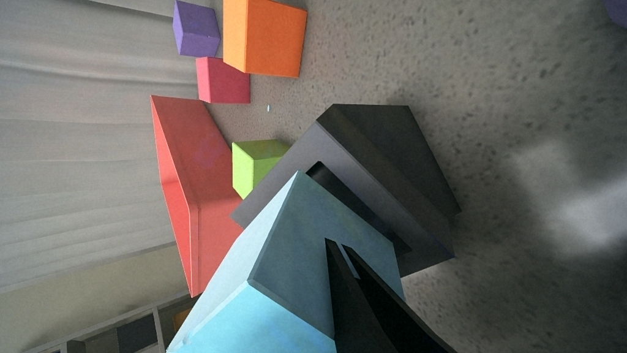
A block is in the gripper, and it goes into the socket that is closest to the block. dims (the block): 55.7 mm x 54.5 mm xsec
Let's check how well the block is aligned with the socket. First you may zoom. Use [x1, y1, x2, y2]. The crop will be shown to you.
[200, 13, 540, 353]
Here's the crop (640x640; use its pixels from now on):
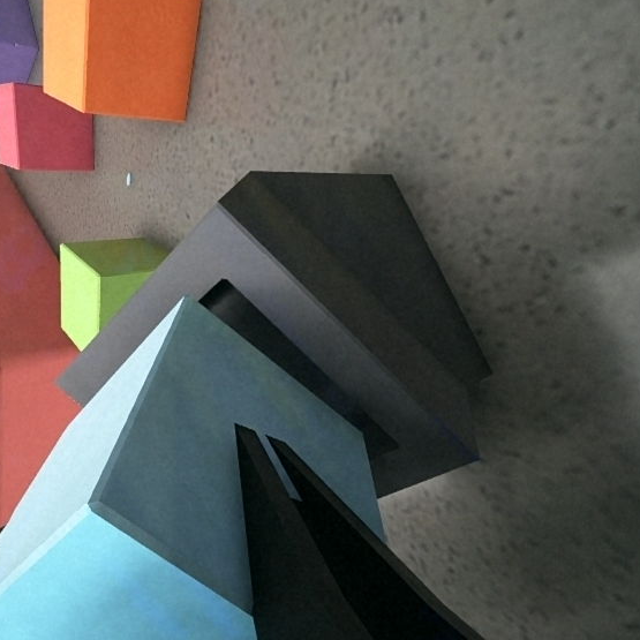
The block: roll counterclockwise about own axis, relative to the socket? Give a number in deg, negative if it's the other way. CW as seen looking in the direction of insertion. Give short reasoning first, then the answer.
Across its leading end, its midline runs from [121, 365] to [287, 487]
Matched to the socket, that would run from [123, 362] to [284, 489]
So it's rolled about 2° counterclockwise
Final answer: 2
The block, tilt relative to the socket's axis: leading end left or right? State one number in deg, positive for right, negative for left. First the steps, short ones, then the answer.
Leading end at [208, 429]
30 mm back along its center line: [185, 529]
If it were straight, that would be at [159, 530]
The difference has a component of 23.4 px right
At about 4.96 px/mm, that's 23.4 / 4.96 = 4.7 mm
Its back end leans asin(4.7 / 30) = 9° that way, so its leading end points left
Final answer: -9
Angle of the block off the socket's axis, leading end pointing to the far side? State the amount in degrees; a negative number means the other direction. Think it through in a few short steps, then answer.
If it were straight, the block would be seen about 49° from end-on
It's seen about 42° from end-on
Its back end leans 49 - 42 = 7° to the near side, so its leading end points to the far side
Final answer: 7
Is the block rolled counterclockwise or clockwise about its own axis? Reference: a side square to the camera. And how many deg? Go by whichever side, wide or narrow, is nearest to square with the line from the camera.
Clockwise, 29 deg
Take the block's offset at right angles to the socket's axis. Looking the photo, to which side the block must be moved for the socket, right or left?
Right
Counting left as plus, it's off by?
5.3 mm
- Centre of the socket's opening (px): [235, 416]
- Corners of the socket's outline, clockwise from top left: [101, 391], [224, 276], [401, 446], [244, 517]
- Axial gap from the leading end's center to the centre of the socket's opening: 8.3 mm
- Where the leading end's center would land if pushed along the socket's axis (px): [218, 408]
